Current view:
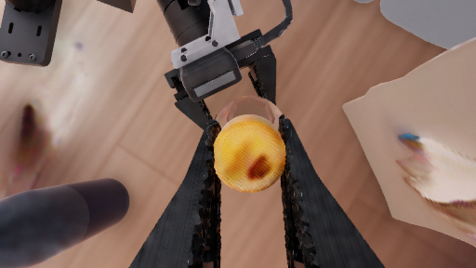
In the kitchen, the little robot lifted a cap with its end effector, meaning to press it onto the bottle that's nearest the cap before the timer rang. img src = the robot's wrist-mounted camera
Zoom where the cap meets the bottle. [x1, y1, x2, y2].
[140, 20, 340, 220]
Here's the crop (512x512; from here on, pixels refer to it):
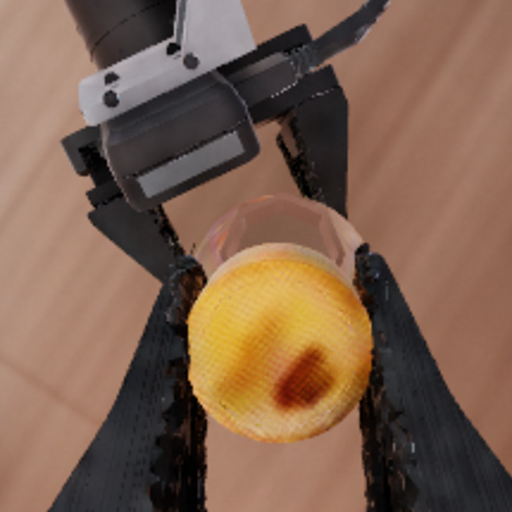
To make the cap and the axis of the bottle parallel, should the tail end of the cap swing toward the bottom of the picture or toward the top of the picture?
Up
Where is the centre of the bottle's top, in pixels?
[281, 253]
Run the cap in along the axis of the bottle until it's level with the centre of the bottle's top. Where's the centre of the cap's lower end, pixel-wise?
[279, 326]
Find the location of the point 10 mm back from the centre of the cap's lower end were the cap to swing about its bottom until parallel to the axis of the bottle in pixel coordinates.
[278, 322]
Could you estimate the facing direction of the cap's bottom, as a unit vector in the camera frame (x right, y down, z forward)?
[0.06, -0.22, 0.97]
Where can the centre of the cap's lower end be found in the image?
[279, 324]
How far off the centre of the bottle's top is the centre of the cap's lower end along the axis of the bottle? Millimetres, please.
Unclear from nearly end-on: about 5 to 19 mm. A look from the side would settle it.
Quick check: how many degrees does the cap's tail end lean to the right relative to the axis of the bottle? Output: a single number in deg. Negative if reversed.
-1
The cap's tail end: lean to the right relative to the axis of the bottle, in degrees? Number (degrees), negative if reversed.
-1
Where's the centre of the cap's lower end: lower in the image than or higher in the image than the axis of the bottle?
Lower
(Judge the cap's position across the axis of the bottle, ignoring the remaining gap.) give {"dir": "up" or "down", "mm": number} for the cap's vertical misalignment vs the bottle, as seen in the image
{"dir": "down", "mm": 15.4}
